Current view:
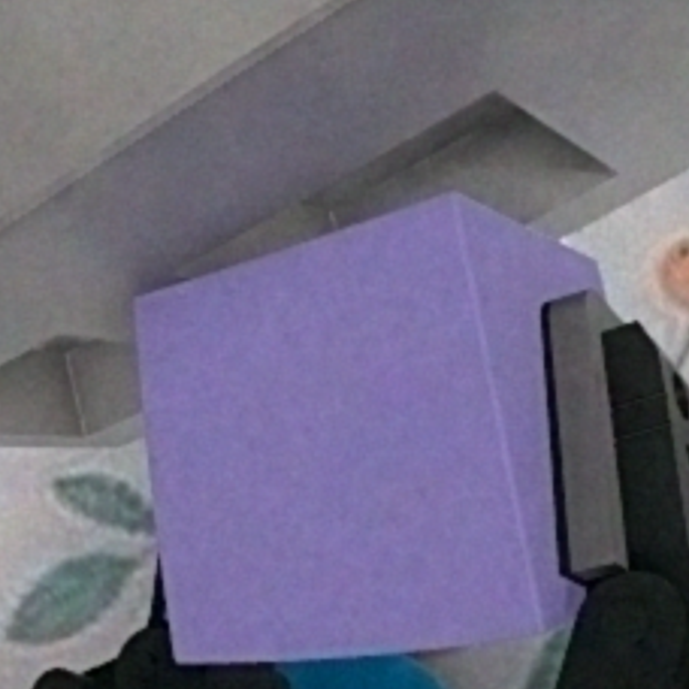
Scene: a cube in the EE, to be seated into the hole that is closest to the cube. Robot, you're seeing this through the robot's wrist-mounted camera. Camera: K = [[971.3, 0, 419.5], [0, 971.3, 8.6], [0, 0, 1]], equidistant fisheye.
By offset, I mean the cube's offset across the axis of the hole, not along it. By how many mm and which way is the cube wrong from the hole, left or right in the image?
8 mm left
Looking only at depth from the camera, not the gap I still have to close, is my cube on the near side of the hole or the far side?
It's on the far side.
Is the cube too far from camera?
Yes
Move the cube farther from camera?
No
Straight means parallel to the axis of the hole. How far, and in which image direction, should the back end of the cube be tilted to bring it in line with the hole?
10° to the right
